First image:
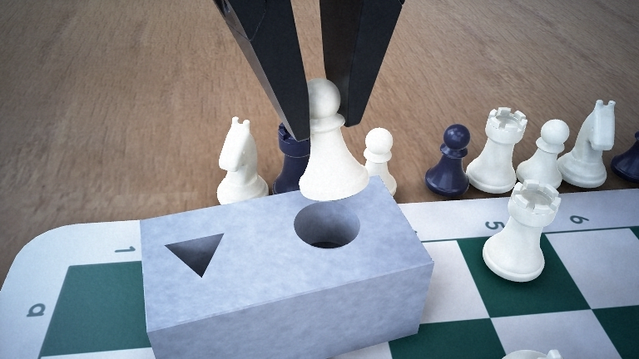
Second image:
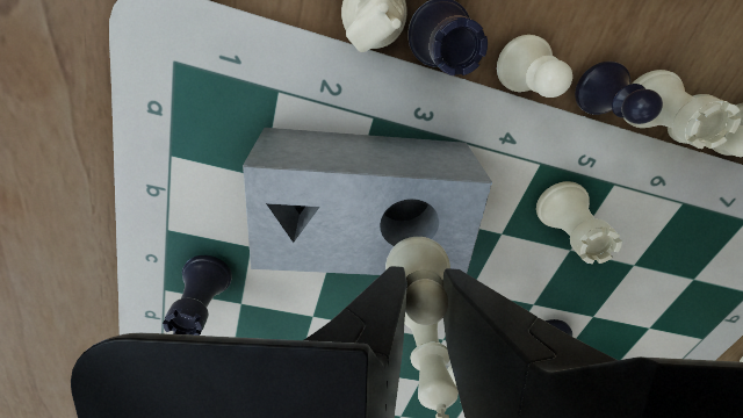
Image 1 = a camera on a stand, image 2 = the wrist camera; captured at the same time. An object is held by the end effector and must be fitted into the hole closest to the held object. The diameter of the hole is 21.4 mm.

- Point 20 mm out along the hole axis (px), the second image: x=417, y=259
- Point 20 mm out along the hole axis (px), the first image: x=329, y=176
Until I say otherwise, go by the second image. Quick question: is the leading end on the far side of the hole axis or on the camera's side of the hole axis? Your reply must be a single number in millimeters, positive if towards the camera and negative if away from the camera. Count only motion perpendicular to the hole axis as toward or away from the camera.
-3.7
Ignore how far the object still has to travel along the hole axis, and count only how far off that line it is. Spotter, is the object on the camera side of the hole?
No
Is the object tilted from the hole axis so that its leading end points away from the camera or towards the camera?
Away
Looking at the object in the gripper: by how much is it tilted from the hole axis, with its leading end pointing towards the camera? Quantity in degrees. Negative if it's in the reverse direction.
-19.3
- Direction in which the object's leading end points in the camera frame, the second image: [0.03, -0.21, 0.98]
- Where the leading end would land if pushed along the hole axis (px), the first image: x=332, y=231
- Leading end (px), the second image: x=417, y=265
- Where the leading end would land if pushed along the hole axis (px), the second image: x=410, y=233
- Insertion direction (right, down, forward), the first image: [-0.02, 0.77, 0.64]
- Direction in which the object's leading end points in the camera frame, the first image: [0.17, 0.90, 0.40]
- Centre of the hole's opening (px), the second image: x=409, y=224
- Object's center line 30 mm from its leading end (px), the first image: x=317, y=87
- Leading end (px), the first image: x=335, y=186
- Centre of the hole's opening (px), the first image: x=327, y=224
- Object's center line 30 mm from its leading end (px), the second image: x=426, y=307
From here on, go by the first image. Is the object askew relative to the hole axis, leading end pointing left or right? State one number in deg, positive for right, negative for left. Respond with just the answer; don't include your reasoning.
11.8
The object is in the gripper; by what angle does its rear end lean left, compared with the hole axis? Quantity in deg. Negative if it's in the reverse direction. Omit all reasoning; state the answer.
11.8
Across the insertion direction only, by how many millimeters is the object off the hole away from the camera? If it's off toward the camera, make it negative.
-3.2 mm
